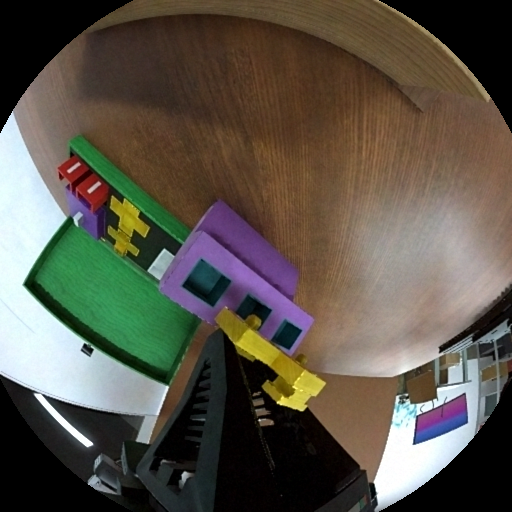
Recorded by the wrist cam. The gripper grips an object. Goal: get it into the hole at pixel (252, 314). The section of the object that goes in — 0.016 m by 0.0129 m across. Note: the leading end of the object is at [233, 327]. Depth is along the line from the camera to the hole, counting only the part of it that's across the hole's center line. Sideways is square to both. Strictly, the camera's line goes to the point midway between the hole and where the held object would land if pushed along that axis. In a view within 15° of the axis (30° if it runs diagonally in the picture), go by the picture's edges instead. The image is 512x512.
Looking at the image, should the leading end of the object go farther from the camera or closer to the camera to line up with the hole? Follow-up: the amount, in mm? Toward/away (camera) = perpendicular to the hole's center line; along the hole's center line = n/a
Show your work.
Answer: Leading end at [233, 327], hole at [252, 314]
Gap along the axis ≈ 3.0 mm
Pushed straight in, it lands at [231, 325]
Its miss has a component of 8.5 px closer to the camera
Scale that way ≈ 1.56 px/mm
Offset = 8.5 / 1.56 = 5.4 mm
Answer: farther, 5.4 mm

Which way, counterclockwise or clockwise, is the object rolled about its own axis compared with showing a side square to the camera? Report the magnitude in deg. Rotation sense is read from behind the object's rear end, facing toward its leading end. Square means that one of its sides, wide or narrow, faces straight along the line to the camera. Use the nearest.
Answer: counterclockwise, 8°

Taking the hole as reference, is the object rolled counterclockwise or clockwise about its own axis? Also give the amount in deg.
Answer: clockwise, 7°

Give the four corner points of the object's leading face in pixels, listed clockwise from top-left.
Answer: [230, 309], [250, 325], [235, 343], [214, 328]

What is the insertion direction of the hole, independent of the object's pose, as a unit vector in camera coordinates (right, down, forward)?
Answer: [-0.45, -0.07, 0.89]

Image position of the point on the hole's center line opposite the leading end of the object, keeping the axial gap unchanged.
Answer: [255, 316]
